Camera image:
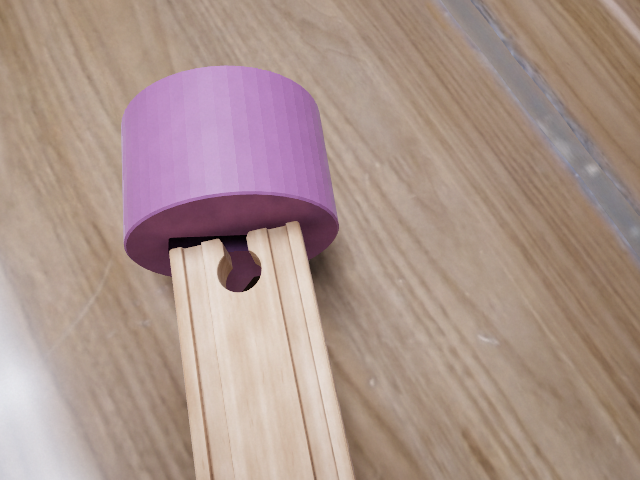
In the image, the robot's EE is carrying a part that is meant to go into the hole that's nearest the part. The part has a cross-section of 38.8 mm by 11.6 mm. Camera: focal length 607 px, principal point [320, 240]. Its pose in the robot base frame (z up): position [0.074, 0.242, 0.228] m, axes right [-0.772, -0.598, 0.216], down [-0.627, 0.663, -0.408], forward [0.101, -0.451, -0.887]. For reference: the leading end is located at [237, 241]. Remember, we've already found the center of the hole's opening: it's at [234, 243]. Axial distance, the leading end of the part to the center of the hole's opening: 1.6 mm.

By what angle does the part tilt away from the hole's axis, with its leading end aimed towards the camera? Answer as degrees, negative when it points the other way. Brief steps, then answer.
If it were straight, the part would be seen about 67° from end-on
It's seen about 65° from end-on
Its back end leans 67 - 65 = 2° towards the camera, so its leading end points away from the camera
Final answer: -2

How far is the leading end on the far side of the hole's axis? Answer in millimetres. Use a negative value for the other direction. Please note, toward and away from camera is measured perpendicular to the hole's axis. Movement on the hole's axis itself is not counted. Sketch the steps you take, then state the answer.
Leading end at [237, 241], hole at [234, 243]
Gap along the axis ≈ 1.6 mm
Pushed straight in, it lands at [236, 236]
Its miss has a component of 6.8 px towards the camera
Scale that way ≈ 1.32 px/mm
Offset = 6.8 / 1.32 = 5.2 mm
Final answer: -5.2

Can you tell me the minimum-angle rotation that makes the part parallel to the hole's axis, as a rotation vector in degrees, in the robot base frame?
[-1, -1, -3]

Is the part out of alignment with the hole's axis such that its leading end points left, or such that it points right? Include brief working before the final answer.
Leading end at [237, 241]
50 mm back along its center line: [265, 409]
If it were straight, that would be at [254, 412]
The difference has a component of 11.6 px right
At about 3.78 px/mm, that's 11.6 / 3.78 = 3.1 mm
Its back end leans asin(3.1 / 50) = 4° that way, so its leading end points left
Final answer: left

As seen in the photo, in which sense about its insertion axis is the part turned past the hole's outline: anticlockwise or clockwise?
anticlockwise

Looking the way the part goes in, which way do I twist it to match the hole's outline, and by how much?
Clockwise, 18°

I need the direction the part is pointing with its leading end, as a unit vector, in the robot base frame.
[0.76, -0.65, -0.03]

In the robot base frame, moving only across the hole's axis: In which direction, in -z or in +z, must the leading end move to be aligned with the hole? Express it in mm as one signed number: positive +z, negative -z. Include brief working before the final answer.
Move right ≈ -0.8 mm, along [-0.69, -0.72, 0.13]
Move away from the camera ≈ 5.2 mm, along [-0.09, -0.09, -0.99]
z: -0.8 × 0.13 + 5.2 × -0.99 = -5.3 mm
Final answer: -5.3
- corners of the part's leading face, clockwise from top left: [167, 248], [298, 218], [302, 234], [179, 262]
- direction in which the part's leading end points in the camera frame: [-0.21, -0.89, 0.40]
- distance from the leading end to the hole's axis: 5.2 mm
